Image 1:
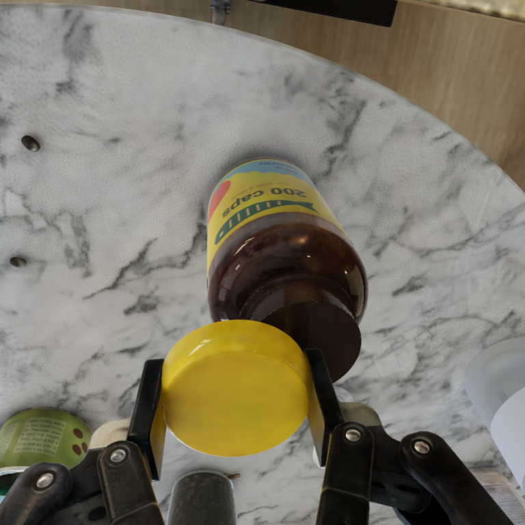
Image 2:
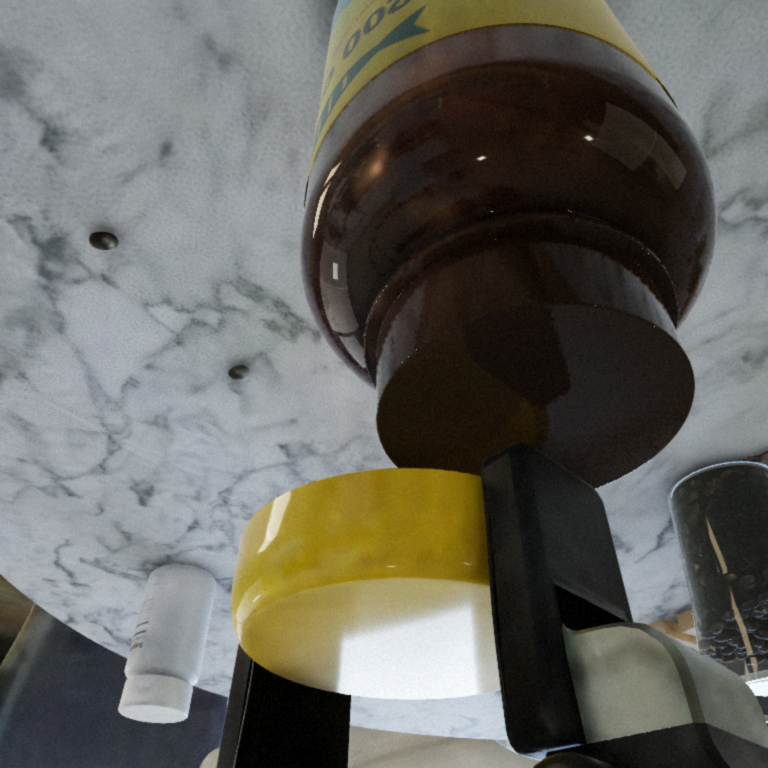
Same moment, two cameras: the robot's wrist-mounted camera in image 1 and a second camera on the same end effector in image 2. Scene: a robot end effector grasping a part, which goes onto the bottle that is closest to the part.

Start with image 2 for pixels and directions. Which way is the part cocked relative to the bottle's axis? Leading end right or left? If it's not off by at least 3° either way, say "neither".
neither
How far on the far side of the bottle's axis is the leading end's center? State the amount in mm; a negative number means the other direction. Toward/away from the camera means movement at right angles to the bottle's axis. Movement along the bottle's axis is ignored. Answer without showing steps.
19.1
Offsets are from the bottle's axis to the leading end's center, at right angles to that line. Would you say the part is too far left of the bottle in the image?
Yes
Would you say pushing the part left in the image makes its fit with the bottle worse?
Yes
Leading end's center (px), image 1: (235, 378)
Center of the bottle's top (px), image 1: (304, 350)
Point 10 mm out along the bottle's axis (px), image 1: (309, 367)
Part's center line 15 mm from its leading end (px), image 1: (237, 408)
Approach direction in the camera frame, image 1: [-0.11, -0.48, 0.87]
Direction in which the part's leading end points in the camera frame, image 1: [-0.10, -0.47, 0.88]
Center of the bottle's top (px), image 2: (530, 422)
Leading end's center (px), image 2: (406, 560)
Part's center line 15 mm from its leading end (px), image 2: (407, 650)
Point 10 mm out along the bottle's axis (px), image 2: (541, 475)
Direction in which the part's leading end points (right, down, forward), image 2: [0.02, -0.74, 0.67]
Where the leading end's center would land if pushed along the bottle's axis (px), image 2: (405, 498)
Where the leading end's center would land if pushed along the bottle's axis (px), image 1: (233, 357)
